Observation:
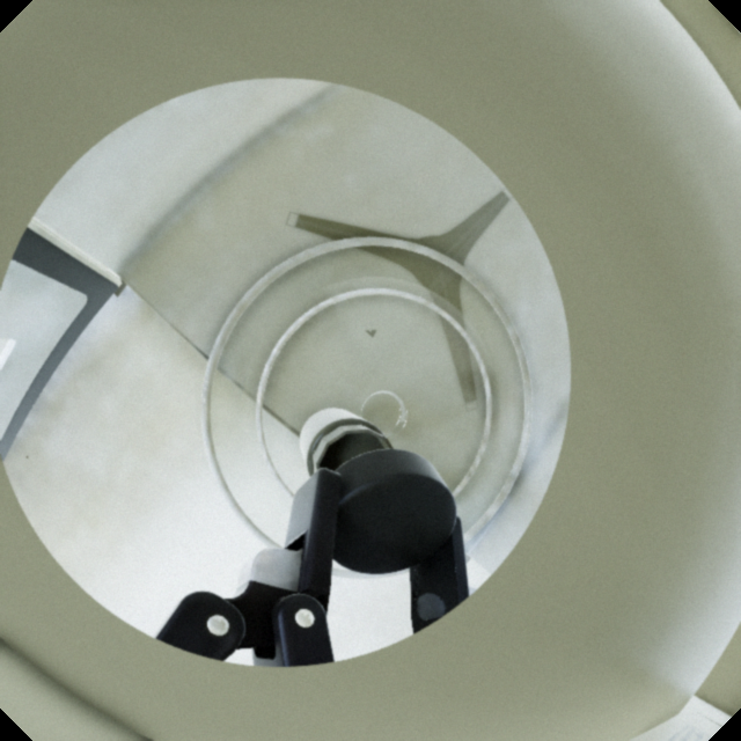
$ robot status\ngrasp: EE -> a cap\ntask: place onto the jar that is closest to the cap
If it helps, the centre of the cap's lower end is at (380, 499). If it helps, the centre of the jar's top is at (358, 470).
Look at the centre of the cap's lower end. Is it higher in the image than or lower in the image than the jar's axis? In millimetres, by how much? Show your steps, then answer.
Leading end at (380, 499), jar at (358, 470)
Gap along the axis ≈ 33.0 mm
Pushed straight on, it lands at (358, 473)
Its miss has a component of 3.0 px toward the bottom of the picture
Scale that way ≈ 2.2 px/mm
Offset = 3.0 / 2.2 = 1.4 mm
Answer: Lower, 1.4 mm
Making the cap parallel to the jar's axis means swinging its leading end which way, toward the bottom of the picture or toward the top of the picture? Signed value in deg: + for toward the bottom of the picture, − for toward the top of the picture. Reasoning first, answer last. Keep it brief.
Leading end at (380, 499)
10 mm back along its center line: (387, 518)
If it were straight, that would be at (389, 510)
The difference has a component of 8.9 px toward the bottom of the picture
At about 2.82 px/mm, that's 8.9 / 2.82 = 3.2 mm
Its back end leans asin(3.2 / 10) = 19° that way, so its leading end points toward the top of the picture
Answer: 19
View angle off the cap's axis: 41°
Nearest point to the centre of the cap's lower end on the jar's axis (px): (380, 496)
